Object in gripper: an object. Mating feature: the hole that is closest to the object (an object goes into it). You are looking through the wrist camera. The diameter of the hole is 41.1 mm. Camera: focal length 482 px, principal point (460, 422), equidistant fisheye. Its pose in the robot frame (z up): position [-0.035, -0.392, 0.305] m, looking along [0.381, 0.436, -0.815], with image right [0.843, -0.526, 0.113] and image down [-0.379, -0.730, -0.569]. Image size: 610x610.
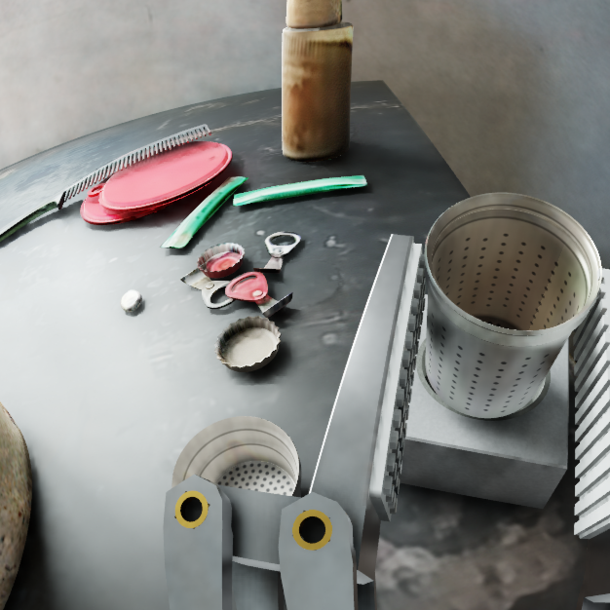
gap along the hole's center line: 8.3 mm
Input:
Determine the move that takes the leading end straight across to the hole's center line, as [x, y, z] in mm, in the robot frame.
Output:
[5.4, 5.5, 0.0]
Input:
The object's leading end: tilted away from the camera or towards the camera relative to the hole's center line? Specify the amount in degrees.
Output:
away, 16°
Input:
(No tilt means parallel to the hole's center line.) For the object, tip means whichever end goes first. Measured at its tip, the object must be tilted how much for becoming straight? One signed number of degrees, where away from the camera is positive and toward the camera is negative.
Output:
-16°
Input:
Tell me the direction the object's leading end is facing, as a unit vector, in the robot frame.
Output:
[0.17, 0.22, -0.96]
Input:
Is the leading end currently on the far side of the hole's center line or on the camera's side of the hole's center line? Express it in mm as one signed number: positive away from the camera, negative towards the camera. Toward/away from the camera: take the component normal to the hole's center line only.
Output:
-7.7
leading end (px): (483, 364)
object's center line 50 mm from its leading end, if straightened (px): (515, 224)
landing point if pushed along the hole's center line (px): (480, 382)
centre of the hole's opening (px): (484, 365)
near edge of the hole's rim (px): (473, 414)
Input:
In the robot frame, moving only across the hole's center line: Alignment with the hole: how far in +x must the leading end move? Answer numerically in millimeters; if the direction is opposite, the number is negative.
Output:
5.4
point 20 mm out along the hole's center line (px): (494, 320)
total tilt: 16°
